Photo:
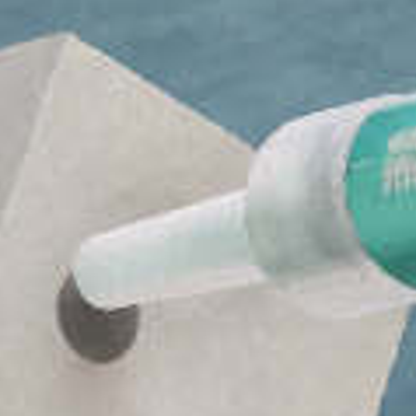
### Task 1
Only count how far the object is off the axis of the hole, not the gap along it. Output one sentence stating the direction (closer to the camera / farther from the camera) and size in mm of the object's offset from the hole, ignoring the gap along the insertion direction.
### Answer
The object is 1 mm farther from the camera.
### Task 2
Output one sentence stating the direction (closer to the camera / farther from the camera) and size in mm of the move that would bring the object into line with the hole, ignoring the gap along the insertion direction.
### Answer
Move it 1 mm closer to the camera.
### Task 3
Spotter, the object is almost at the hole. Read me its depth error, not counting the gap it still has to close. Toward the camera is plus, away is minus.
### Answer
-1 mm
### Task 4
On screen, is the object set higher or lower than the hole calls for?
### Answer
higher
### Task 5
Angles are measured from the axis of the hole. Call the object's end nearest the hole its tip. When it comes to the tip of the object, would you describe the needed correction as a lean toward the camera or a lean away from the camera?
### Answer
Toward
